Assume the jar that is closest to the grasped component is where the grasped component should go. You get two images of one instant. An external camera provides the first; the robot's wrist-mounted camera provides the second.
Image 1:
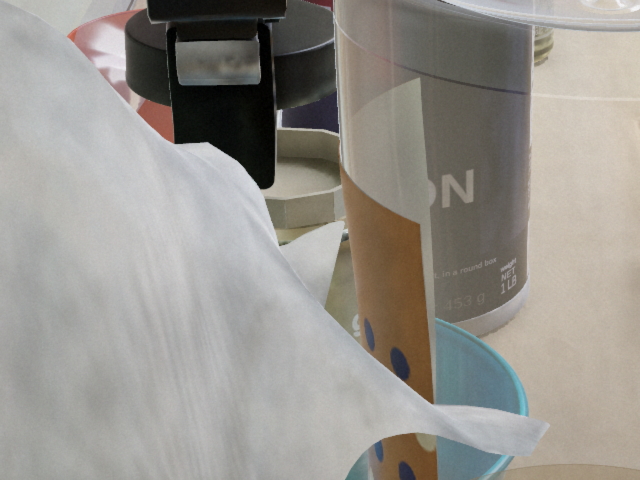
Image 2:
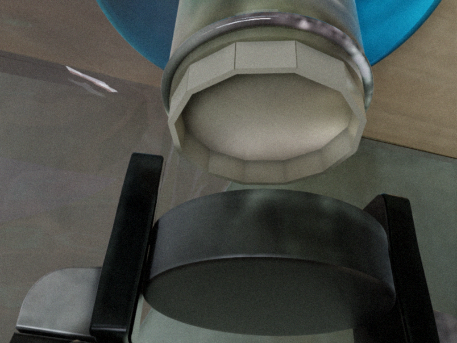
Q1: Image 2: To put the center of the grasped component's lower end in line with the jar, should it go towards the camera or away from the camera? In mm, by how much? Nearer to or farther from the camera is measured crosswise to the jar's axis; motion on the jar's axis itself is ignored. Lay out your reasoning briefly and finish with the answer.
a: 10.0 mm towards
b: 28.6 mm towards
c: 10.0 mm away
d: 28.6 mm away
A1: Image 2: leading end at (265, 249), jar at (265, 137)
Image 1: leading end at (235, 76), jar at (281, 161)
Let g be the gap along the axis, d the offset away from image 2's camera, and s the offset to the right in image 2
s ≈ 0.0 mm
In image 2 it looks 24.2 mm out along the axis: 0.8 g + 0.6 d = 24.2
In image 1 it looks -9.6 mm across the axis (right is positive): -0.96 d + 0.28 s = -9.6
Solving: g = 22.7 mm, d = 10.0 mm
So: a
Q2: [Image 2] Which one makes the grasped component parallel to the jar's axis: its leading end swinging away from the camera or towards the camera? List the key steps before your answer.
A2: Leading end at (265, 249)
10 mm back along its center line: (265, 294)
If it were straight, that would be at (266, 295)
The difference has a component of 0.6 px towards the camera
At about 1.36 px/mm, that's 0.6 / 1.36 = 0.4 mm
Its back end leans asin(0.4 / 10) = 2° that way, so its leading end points away from the camera
So: Towards
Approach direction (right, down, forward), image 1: [0.04, 0.90, 0.43]
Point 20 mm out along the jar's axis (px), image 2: (265, 217)
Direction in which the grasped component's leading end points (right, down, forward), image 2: [0.05, -0.82, 0.57]
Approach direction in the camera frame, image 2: [0.04, -0.85, 0.53]
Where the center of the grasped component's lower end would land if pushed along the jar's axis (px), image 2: (265, 162)
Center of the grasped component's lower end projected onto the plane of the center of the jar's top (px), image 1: (241, 168)
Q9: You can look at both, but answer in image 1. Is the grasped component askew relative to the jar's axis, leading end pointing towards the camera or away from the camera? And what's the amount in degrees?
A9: Towards, 1 degree
